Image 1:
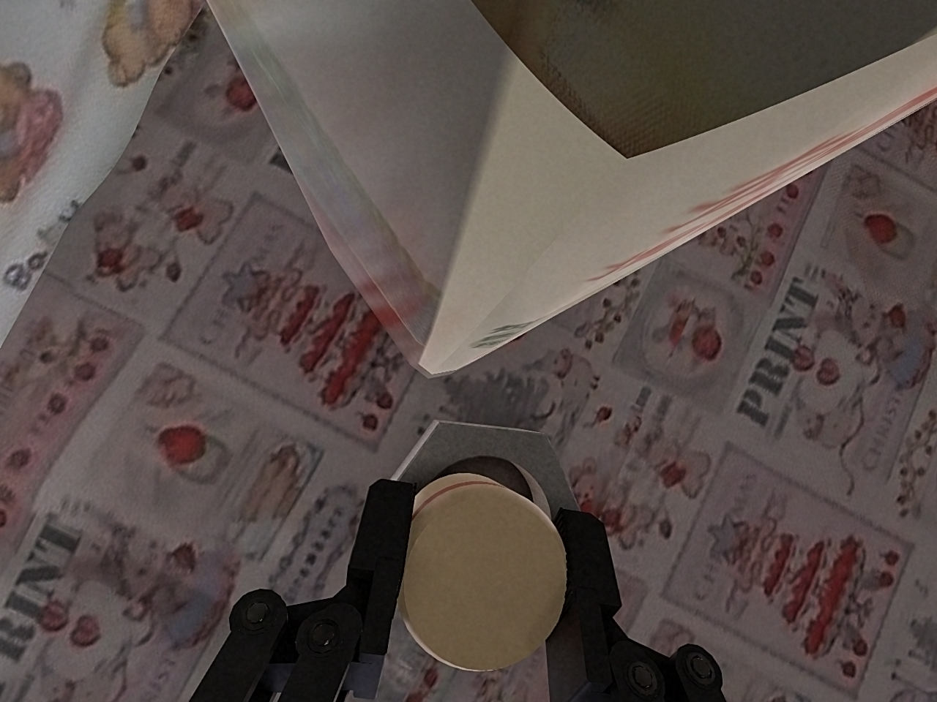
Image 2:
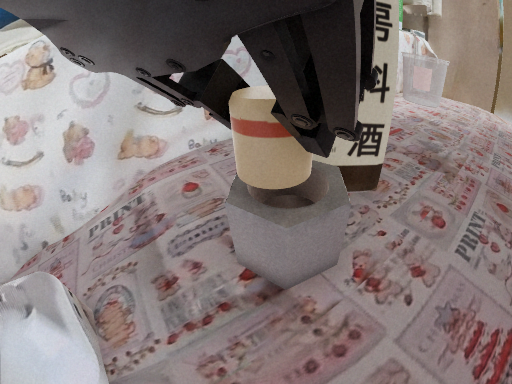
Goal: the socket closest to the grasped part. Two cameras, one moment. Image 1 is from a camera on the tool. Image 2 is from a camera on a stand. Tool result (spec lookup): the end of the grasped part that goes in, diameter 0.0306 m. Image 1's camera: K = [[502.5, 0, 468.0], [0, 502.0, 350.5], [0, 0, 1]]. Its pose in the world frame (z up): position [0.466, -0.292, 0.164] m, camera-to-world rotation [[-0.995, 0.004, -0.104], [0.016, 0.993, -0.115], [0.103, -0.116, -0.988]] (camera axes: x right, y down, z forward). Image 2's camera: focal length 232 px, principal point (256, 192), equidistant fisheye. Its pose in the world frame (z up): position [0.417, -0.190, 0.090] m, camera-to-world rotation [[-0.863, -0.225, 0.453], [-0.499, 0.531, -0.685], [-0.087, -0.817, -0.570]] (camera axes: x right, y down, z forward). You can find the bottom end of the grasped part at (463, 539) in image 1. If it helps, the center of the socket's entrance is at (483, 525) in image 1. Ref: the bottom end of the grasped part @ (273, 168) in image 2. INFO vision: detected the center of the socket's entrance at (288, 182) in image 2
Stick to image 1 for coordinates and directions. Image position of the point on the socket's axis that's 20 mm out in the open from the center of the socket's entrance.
(496, 547)
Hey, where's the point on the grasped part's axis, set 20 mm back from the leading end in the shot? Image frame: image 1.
(476, 563)
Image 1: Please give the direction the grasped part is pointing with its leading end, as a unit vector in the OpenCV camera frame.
[-0.13, 0.13, 0.98]
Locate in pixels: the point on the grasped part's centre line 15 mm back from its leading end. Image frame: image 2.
(273, 133)
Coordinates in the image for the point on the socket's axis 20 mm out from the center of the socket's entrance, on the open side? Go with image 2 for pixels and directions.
(287, 137)
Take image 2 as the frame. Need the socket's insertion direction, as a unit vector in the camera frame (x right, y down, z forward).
[0.09, 0.82, 0.57]
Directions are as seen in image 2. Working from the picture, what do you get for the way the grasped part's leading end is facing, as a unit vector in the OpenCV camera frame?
[0.06, 0.82, 0.57]
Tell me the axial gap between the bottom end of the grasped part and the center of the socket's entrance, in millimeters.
6
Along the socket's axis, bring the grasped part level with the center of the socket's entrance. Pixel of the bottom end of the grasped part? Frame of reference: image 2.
(274, 181)
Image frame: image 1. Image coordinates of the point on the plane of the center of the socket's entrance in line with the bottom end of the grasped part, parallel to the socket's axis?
(461, 532)
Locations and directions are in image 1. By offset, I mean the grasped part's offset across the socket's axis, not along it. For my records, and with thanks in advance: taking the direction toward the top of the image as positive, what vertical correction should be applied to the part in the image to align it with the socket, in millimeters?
+2 mm
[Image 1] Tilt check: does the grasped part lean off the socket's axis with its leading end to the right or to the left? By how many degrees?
1.4 deg left
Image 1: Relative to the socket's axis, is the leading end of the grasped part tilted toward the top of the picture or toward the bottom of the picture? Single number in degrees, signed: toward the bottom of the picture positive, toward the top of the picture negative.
1.0
